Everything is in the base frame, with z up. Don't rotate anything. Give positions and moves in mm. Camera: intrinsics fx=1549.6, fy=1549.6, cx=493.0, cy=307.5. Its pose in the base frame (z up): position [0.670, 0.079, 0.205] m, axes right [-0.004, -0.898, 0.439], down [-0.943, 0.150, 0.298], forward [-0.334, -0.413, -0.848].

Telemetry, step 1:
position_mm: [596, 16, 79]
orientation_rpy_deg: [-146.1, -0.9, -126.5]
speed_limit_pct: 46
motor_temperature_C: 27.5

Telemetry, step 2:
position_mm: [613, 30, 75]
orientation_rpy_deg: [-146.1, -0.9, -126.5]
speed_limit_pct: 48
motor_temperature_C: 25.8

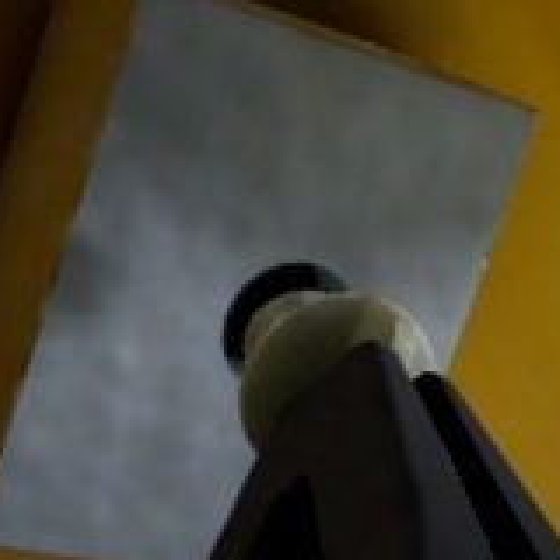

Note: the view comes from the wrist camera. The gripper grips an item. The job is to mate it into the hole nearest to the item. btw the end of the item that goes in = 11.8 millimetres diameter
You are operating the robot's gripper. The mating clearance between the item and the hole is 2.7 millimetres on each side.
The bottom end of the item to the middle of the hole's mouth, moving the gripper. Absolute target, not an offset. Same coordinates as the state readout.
[607, 24, 56]

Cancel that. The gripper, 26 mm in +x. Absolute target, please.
[639, 30, 75]

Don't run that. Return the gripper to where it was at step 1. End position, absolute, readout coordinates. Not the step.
[596, 16, 79]
